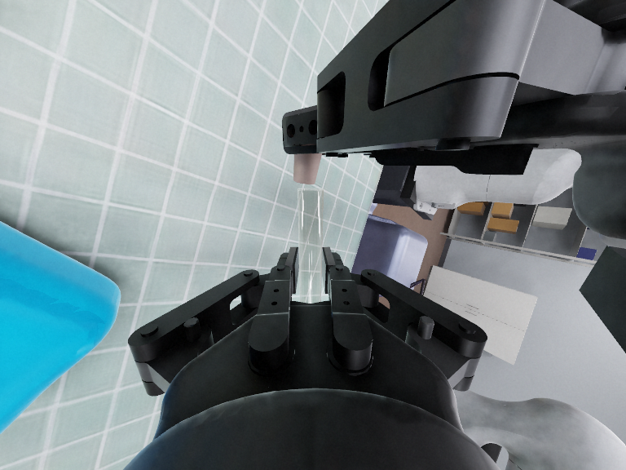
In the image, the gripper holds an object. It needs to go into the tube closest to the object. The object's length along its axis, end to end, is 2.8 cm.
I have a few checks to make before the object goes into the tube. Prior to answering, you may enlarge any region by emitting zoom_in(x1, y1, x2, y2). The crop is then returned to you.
zoom_in(260, 110, 360, 210)
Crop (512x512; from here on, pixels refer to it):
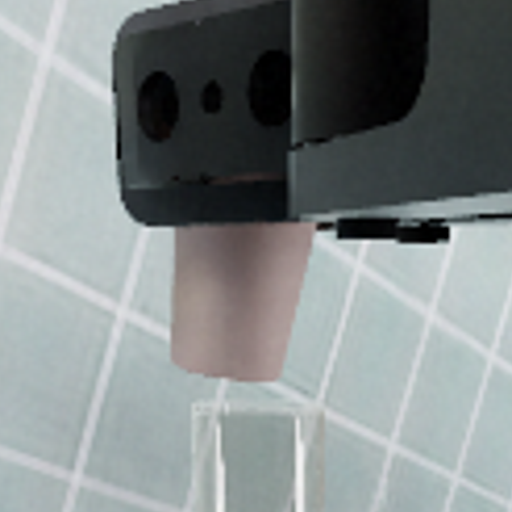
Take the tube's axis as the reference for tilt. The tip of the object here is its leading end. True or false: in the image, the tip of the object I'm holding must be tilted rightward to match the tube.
True
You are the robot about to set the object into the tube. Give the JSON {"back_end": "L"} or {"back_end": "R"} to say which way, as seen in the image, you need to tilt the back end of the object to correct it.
{"back_end": "L"}
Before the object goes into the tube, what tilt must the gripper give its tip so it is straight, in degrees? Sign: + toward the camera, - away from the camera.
+8°
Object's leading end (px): (225, 371)
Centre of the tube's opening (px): (258, 403)
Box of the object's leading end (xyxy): [169, 358, 280, 384]
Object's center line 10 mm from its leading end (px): (235, 294)
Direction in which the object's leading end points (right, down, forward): [-0.16, 0.90, 0.41]
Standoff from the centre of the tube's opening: 4 mm
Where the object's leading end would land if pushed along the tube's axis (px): (225, 404)
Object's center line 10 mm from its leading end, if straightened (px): (224, 293)
